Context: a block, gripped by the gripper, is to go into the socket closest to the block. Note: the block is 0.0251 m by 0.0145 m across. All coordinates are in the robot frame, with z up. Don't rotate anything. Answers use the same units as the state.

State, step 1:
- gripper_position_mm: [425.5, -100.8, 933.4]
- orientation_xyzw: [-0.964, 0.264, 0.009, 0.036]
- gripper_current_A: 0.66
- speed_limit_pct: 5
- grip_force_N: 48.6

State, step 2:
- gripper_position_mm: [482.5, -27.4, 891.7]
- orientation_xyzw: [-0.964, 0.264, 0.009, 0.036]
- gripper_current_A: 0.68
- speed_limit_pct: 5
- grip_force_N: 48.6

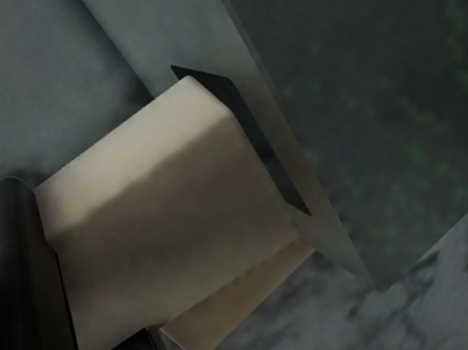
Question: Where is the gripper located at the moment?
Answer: [482.5, -27.4, 891.7]

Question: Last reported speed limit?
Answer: 5%
